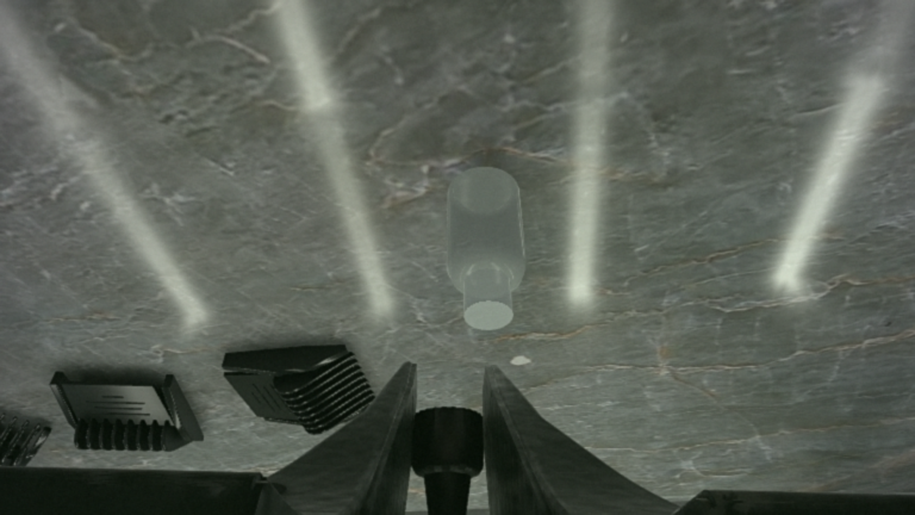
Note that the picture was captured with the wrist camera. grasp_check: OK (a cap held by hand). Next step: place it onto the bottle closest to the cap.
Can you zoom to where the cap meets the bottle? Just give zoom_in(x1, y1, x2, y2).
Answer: zoom_in(340, 205, 650, 515)
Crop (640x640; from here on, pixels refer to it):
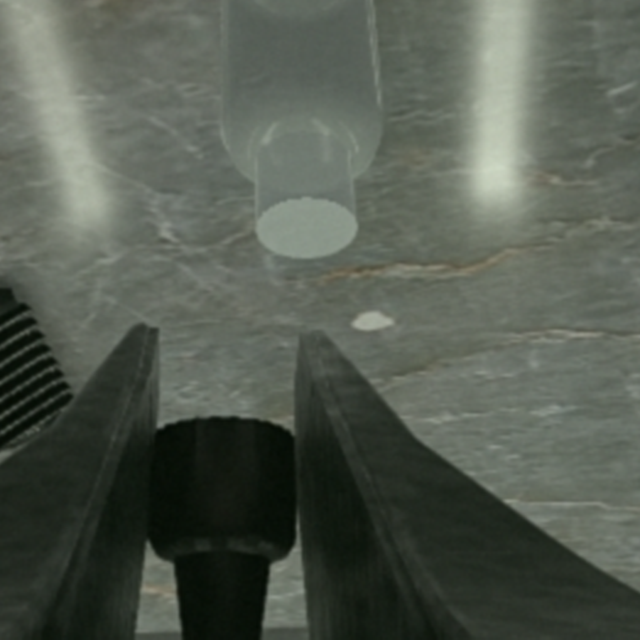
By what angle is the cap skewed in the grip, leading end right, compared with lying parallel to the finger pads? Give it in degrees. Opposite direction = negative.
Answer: -1
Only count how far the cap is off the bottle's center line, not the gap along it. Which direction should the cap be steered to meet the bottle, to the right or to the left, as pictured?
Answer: It should be steered to the right.
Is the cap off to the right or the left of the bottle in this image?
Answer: The left
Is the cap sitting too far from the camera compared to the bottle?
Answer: Yes
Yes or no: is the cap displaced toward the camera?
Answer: No
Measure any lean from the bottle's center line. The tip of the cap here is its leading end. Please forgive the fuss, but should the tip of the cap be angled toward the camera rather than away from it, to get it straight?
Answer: No
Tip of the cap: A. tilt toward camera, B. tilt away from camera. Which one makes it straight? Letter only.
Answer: B
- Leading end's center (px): (223, 437)
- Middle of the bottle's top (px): (306, 229)
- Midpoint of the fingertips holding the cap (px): (225, 309)
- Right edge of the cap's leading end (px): (294, 437)
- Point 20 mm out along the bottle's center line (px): (312, 383)
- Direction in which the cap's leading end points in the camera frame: [0.00, -0.86, 0.50]
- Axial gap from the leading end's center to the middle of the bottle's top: 23.4 mm
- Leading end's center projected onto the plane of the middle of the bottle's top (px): (224, 255)
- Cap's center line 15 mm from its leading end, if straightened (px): (221, 576)
